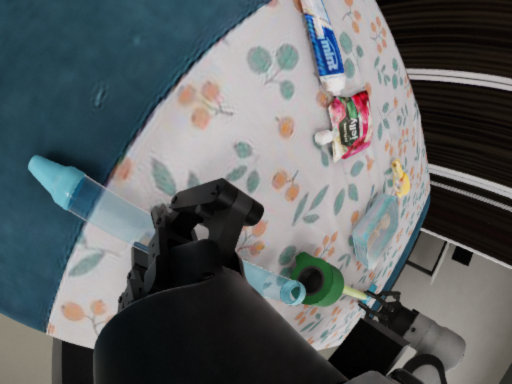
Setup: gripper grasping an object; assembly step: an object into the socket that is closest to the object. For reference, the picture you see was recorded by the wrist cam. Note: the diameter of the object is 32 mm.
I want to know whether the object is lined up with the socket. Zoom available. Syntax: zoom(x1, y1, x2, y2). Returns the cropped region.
zoom(220, 210, 340, 330)
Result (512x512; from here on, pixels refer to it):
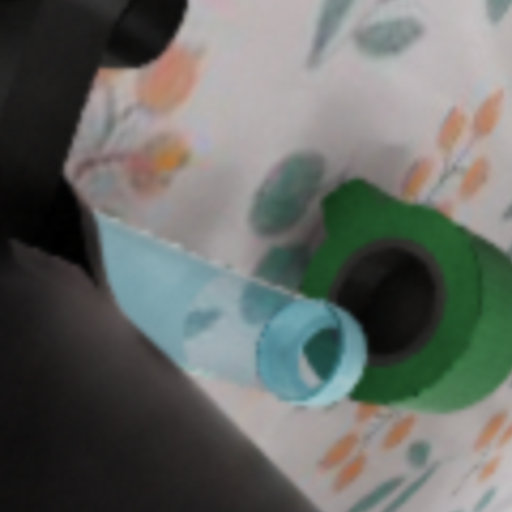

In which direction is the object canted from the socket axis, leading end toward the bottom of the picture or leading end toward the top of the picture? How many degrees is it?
down, 1 degree

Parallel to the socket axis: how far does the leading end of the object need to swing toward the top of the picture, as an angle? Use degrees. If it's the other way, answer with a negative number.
1

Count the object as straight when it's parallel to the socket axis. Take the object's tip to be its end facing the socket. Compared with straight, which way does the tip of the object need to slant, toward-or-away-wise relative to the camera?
Away from the camera

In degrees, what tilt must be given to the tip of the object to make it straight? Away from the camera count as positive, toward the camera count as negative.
+7°

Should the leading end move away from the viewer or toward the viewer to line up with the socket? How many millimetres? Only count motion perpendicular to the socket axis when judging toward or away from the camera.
away, 1 mm

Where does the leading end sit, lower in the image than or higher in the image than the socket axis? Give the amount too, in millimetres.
lower, 23 mm

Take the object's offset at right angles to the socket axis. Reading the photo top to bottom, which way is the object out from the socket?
Toward the bottom
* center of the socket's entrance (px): (384, 301)
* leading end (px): (326, 358)
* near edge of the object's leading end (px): (364, 371)
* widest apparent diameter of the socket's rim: 111 px
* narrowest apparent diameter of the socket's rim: 95 px
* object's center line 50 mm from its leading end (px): (215, 322)
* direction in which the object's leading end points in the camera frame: [0.70, 0.49, 0.51]

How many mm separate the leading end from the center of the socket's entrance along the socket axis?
Unclear at this size: probably 7 to 40 mm. A closer look would help.
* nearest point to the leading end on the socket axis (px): (349, 287)
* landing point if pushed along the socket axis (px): (363, 367)
